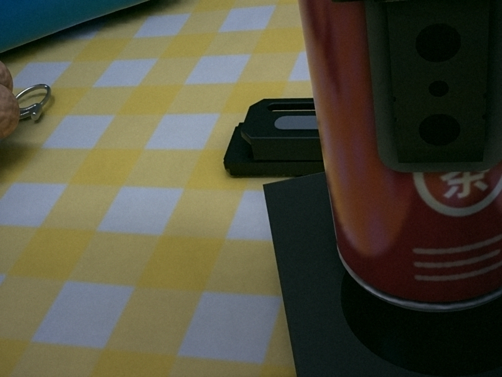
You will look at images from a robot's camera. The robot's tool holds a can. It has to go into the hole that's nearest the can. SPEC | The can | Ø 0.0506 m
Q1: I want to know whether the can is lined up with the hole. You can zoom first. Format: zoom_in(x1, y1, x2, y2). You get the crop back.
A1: zoom_in(212, 87, 502, 377)
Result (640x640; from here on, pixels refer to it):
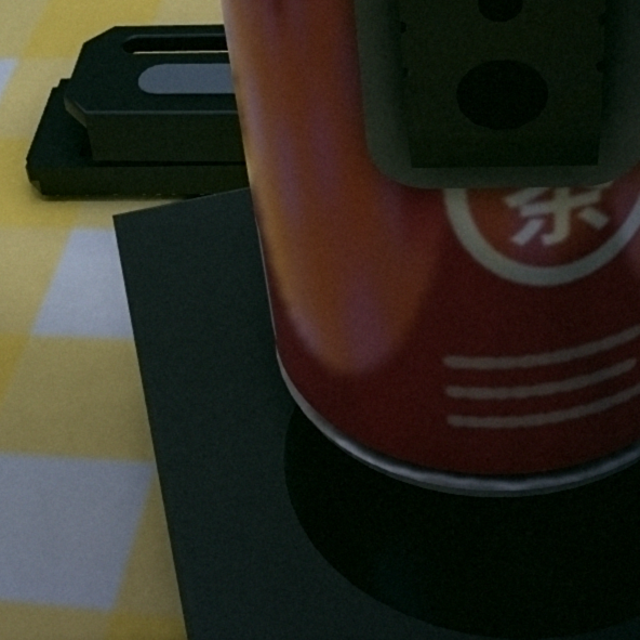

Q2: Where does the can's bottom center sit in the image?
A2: [489, 334]

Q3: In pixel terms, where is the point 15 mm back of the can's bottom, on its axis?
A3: [486, 240]

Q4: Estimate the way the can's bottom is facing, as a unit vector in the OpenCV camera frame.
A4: [0.19, 0.75, 0.63]

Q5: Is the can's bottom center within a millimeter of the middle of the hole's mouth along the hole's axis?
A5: no

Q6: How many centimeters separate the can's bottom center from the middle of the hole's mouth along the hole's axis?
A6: 0.8 cm

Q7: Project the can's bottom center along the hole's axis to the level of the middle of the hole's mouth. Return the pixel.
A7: [490, 379]

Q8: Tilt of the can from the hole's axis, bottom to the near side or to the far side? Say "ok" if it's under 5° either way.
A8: ok

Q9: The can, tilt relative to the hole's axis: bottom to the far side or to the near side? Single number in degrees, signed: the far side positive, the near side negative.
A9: 0

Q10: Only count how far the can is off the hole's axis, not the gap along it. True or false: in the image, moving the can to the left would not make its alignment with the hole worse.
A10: False

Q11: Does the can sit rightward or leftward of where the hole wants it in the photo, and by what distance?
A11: Leftward, 2 mm

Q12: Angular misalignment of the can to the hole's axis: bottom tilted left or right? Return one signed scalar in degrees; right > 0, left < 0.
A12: 1

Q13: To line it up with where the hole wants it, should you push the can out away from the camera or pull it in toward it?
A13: Pull in

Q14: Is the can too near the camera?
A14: No
